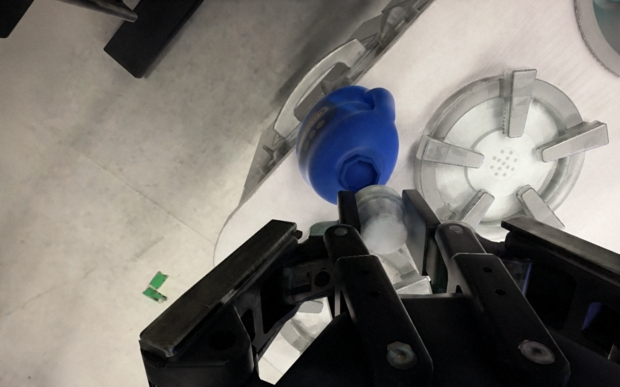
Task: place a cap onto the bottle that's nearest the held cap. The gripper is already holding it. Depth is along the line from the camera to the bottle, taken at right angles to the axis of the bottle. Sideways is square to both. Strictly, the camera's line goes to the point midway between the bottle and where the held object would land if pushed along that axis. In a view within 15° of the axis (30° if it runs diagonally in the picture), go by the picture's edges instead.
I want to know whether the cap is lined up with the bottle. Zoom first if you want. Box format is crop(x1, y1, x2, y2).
crop(310, 120, 450, 260)
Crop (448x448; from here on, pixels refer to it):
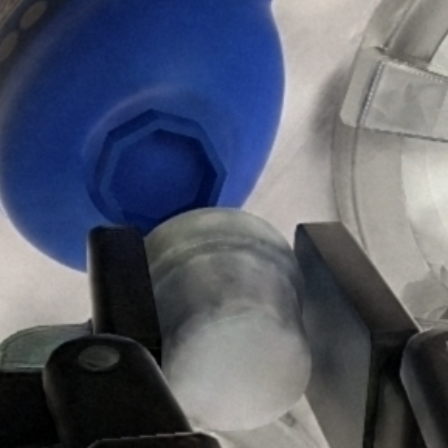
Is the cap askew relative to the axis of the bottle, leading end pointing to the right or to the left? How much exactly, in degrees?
7° right
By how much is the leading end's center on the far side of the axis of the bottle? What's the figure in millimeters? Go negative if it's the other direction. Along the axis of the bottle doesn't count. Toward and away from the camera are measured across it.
11.4
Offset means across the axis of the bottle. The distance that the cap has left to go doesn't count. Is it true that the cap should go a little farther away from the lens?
No
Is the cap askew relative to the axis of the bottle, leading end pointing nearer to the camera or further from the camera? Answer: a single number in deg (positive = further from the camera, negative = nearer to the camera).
-5
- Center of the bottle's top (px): [163, 182]
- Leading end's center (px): [210, 280]
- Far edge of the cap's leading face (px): [248, 342]
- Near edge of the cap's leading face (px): [169, 215]
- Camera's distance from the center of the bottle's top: 18.6 cm
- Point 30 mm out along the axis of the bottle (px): [206, 251]
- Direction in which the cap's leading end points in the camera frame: [0.00, -0.47, 0.88]
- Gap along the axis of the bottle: 14.4 mm
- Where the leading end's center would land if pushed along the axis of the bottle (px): [189, 246]
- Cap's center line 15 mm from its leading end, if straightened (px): [235, 323]
